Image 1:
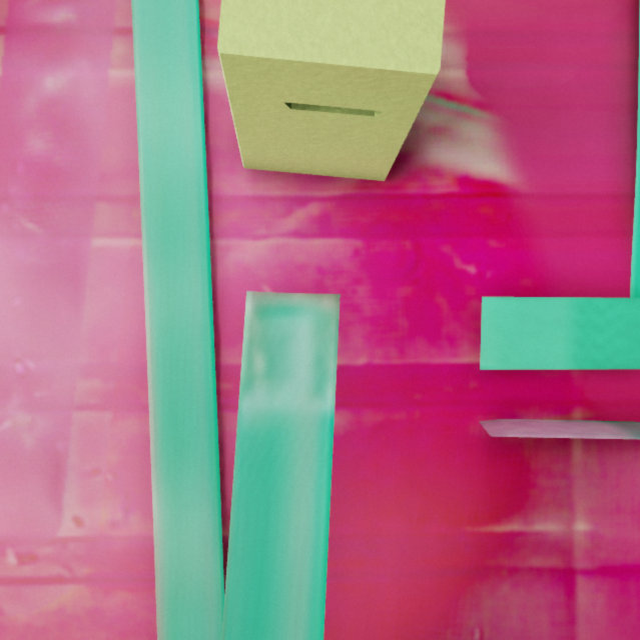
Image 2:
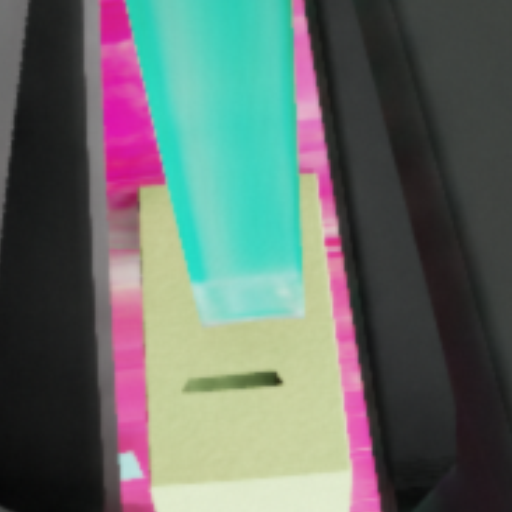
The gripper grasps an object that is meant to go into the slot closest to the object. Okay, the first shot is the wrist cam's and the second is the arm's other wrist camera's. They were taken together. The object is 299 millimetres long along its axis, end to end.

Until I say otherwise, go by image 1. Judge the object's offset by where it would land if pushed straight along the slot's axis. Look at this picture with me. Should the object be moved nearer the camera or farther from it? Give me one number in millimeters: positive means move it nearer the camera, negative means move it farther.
-6 mm
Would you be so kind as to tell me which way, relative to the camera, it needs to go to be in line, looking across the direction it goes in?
Away from the camera
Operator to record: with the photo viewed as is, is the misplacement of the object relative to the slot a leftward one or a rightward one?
Leftward
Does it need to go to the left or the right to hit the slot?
right
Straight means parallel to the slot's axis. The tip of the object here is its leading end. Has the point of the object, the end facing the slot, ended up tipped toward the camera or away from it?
Away from it
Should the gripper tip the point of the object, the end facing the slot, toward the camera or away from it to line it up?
Toward the camera
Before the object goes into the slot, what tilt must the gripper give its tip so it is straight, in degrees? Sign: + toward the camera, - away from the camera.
+9°
